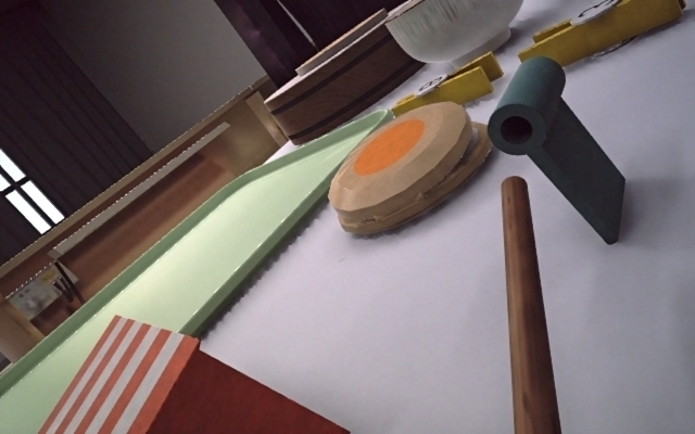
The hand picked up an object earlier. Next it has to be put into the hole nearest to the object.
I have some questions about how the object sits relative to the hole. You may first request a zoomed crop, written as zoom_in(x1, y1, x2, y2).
zoom_in(380, 40, 670, 330)
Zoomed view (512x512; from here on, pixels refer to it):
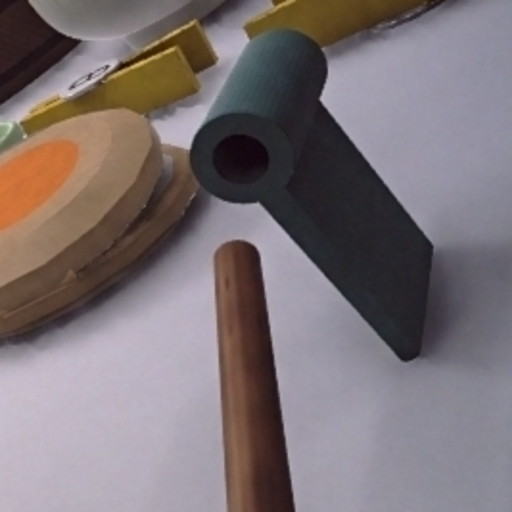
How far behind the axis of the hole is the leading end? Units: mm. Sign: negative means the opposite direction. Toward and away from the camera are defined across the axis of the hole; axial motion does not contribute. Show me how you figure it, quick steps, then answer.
Leading end at (236, 254), hole at (240, 159)
Gap along the axis ≈ 30.4 mm
Pushed straight in, it lands at (282, 138)
Its miss has a component of 34.2 px toward the viewer
Scale that way ≈ 6.57 px/mm
Offset = 34.2 / 6.57 = 5.2 mm
Final answer: -5.2
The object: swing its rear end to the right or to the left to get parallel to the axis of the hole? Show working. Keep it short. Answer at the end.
Leading end at (236, 254)
30 mm back along its center line: (254, 442)
If it were straight, that would be at (167, 425)
The difference has a component of 86.2 px to the right
At about 11.48 px/mm, that's 86.2 / 11.48 = 7.5 mm
Its rear end leans asin(7.5 / 30) = 14° that way, so its leading end points to the left
Final answer: left
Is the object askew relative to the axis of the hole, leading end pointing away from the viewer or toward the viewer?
away
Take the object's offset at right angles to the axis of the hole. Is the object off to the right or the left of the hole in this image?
The right
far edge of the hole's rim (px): (230, 182)
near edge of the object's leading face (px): (244, 236)
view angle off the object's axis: 34 deg
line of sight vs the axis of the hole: 29 deg
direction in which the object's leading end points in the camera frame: [0.19, -0.61, 0.77]
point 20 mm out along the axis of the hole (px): (207, 231)
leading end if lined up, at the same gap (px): (187, 275)
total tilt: 15 deg
